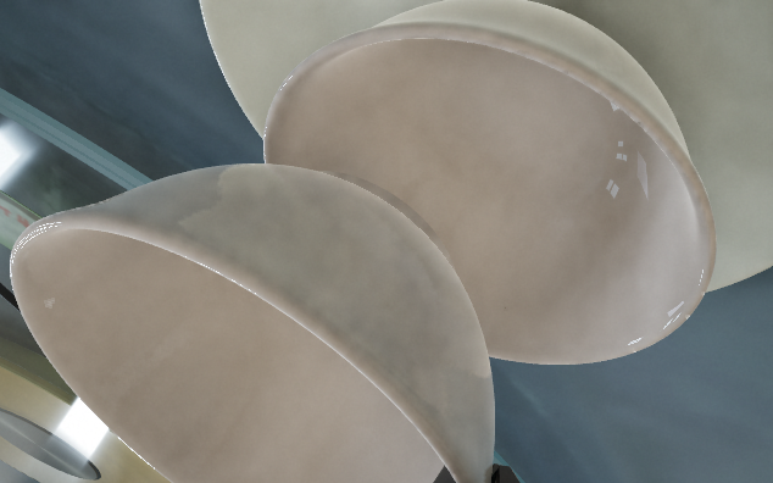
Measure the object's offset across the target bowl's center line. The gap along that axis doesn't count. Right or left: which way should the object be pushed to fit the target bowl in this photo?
It should be pushed to the right.
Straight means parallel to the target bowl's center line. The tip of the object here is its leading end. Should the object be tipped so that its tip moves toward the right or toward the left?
Its tip should move toward the left.
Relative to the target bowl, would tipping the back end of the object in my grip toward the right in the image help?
Yes
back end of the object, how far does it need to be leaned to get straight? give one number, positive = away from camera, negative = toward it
+2°
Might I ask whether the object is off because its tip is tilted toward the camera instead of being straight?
No
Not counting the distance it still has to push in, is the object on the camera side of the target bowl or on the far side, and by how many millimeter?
On the far side, 10 mm.
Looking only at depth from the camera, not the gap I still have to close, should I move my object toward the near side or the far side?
Toward the near side.
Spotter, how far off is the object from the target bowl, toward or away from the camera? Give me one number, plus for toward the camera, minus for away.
-10 mm
